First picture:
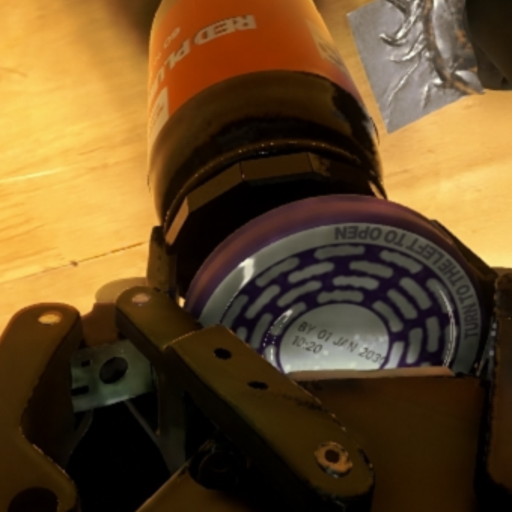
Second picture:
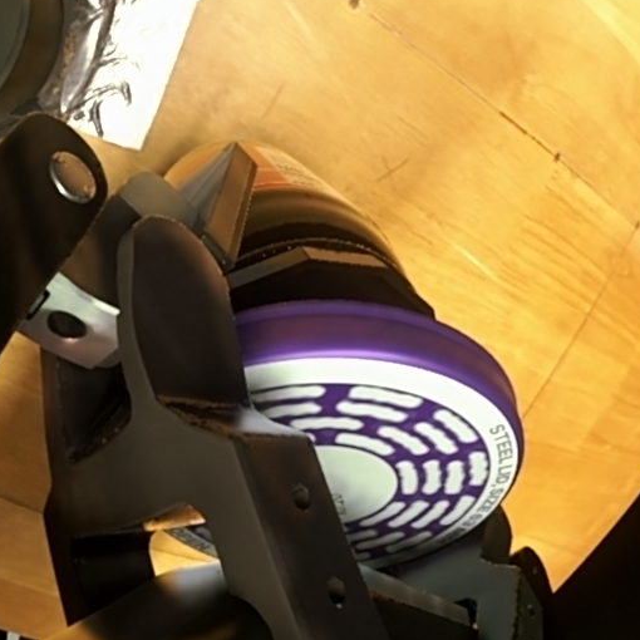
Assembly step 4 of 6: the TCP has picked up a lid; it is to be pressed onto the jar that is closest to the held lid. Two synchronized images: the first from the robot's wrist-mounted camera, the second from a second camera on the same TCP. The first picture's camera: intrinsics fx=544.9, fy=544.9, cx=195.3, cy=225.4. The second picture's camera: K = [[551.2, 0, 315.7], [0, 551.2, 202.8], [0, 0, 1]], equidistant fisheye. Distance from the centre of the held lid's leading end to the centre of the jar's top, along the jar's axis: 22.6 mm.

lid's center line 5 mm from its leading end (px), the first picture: (330, 342)
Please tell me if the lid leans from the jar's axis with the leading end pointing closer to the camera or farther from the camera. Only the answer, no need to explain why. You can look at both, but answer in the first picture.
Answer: farther
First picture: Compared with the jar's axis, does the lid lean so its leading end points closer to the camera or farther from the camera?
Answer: farther
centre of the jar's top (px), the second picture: (314, 394)
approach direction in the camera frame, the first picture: [-0.05, -0.70, 0.71]
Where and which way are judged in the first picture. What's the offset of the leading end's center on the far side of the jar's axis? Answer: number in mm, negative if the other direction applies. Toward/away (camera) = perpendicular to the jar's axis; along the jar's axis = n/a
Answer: 0
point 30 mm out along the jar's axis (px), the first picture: (303, 362)
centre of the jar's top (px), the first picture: (282, 261)
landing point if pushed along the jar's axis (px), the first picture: (306, 255)
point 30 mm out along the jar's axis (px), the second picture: (364, 490)
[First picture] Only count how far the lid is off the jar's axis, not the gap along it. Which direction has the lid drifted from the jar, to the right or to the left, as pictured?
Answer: It has drifted to the right.
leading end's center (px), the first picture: (325, 328)
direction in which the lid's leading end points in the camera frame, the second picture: [-0.02, -0.46, 0.89]
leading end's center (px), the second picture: (320, 453)
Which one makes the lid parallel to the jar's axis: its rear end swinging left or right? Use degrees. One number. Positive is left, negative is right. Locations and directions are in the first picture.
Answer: 5
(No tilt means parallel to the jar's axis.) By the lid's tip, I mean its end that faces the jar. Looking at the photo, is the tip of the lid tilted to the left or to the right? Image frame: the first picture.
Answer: To the left.
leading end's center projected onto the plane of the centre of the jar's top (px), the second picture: (289, 383)
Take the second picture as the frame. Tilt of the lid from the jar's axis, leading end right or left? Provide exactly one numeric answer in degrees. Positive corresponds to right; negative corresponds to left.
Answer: 18
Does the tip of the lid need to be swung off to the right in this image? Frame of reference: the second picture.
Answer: No.
